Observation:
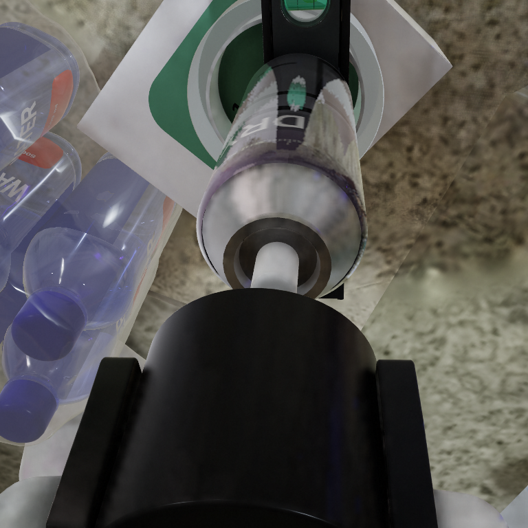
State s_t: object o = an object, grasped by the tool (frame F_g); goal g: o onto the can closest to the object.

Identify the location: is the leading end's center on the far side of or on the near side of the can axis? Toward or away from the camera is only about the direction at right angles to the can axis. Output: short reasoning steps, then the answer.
Leading end at [262, 376], can at [272, 294]
Gap along the axis ≈ 25.3 mm
Pushed straight on, it lands at [270, 310]
Its miss has a component of 15.9 px to the far side
Scale that way ≈ 3.17 px/mm
Offset = 15.9 / 3.17 = 5.0 mm
Answer: Far side
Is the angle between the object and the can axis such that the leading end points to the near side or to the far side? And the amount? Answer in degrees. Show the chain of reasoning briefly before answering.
If it were straight, the object would be seen about 42° from end-on
It's seen about 48° from end-on
Its rear end leans 48 - 42 = 6° to the far side, so its leading end points to the near side
Answer: Near side, 6°
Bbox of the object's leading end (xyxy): [148, 287, 377, 446]
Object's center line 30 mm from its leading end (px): [249, 496]
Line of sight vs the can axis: 35°
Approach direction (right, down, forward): [0.09, -0.52, 0.85]
